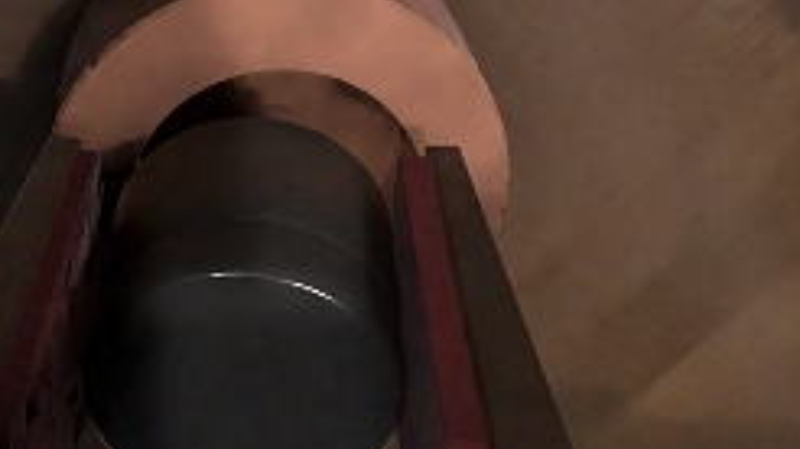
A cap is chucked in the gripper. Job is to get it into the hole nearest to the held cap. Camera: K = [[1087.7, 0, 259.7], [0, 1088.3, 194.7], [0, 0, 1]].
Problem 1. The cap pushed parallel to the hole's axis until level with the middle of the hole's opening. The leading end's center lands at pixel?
(250, 219)
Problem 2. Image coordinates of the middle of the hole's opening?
(277, 202)
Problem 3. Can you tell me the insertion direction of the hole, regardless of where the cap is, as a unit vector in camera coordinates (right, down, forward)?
[-0.05, -0.53, 0.84]
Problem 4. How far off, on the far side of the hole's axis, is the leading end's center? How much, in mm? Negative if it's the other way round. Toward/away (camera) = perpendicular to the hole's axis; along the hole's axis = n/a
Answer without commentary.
2.0
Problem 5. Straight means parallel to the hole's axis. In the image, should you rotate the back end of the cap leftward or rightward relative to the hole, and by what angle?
Rightward, 4°
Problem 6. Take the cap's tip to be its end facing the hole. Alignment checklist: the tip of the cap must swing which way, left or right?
left
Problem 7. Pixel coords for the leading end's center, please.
(252, 240)
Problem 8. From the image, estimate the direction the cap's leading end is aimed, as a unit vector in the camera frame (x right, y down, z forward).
[0.03, -0.52, 0.86]
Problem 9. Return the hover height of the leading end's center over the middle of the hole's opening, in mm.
4.2
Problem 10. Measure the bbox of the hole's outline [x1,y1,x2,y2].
[131, 70, 423, 317]
